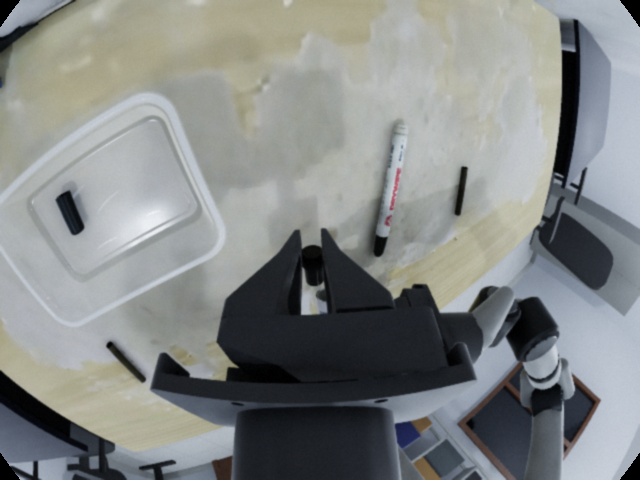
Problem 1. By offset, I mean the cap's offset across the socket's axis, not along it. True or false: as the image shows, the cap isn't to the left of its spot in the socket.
False
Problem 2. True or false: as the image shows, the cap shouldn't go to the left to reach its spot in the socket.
True
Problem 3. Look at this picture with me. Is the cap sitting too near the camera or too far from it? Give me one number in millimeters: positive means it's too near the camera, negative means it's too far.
+6 mm
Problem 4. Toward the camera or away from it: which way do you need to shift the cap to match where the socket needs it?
Away
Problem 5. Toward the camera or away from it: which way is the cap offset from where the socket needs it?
Toward
